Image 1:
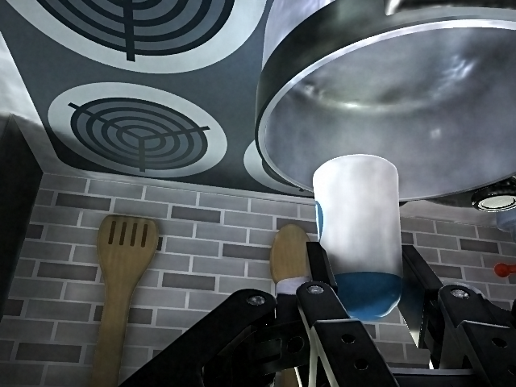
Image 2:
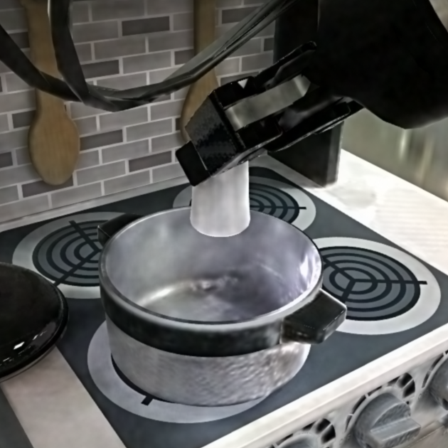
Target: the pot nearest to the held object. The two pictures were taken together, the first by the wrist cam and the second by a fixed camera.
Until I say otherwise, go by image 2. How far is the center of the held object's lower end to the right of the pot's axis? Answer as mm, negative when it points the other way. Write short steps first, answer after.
Leading end at (220, 223), pot at (211, 256)
Gap along the axis ≈ 7.2 mm
Pushed straight in, it lands at (219, 234)
Its miss has a component of 7.4 px right
Scale that way ≈ 1.76 px/mm
Offset = 7.4 / 1.76 = 4.2 mm
=> +4.2
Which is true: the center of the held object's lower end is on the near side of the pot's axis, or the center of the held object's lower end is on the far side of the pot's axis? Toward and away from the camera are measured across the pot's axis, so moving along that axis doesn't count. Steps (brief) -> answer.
Image 2: leading end at (220, 223), pot at (211, 256)
Image 1: leading end at (354, 171), pot at (410, 141)
Let g be the gap along the axis, d the offset away from image 2's camera, and s the offset to the right in image 2
s ≈ 4.2 mm
In image 2 it looks 18.7 mm out along the axis: 0.85 g + 0.53 d = 18.7
In image 1 it looks -23.4 mm across the axis (right is positive): -0.93 d - 0.37 s = -23.4
Solving: g = 7.4 mm, d = 23.5 mm
=> Far side
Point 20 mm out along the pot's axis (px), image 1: (416, 187)
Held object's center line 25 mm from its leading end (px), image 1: (358, 228)
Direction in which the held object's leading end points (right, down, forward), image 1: [0.03, -0.91, 0.41]
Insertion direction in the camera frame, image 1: [0.04, -0.91, 0.42]
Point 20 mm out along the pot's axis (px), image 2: (212, 224)
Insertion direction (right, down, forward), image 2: [-0.04, 0.87, 0.49]
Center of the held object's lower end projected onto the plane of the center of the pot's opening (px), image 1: (353, 156)
